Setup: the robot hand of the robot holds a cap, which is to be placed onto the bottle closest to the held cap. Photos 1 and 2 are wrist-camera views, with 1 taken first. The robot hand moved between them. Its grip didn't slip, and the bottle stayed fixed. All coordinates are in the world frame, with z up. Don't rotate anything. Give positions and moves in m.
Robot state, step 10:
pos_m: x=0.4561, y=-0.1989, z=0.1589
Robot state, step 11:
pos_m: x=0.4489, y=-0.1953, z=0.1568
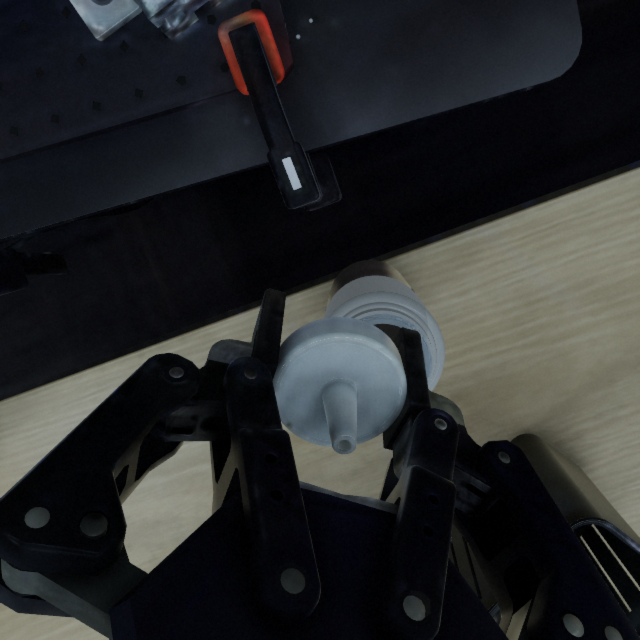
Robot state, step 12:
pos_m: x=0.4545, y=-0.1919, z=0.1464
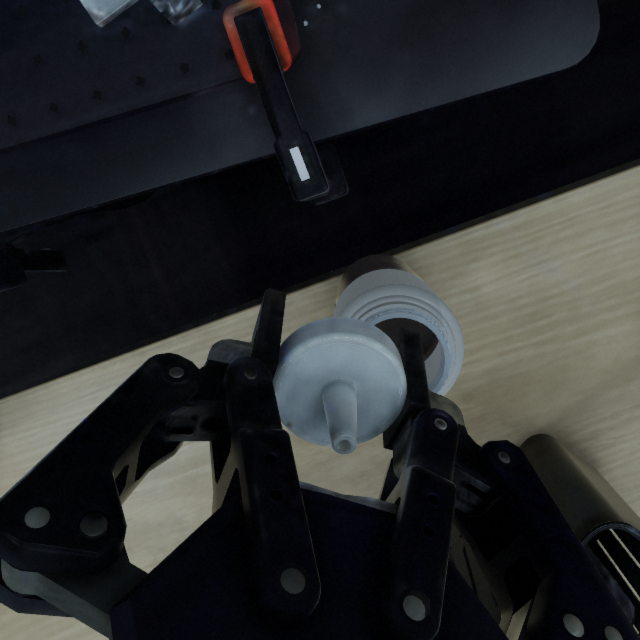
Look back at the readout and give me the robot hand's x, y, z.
x=0.4545, y=-0.1919, z=0.1464
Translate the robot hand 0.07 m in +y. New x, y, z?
x=0.4545, y=-0.1219, z=0.1464
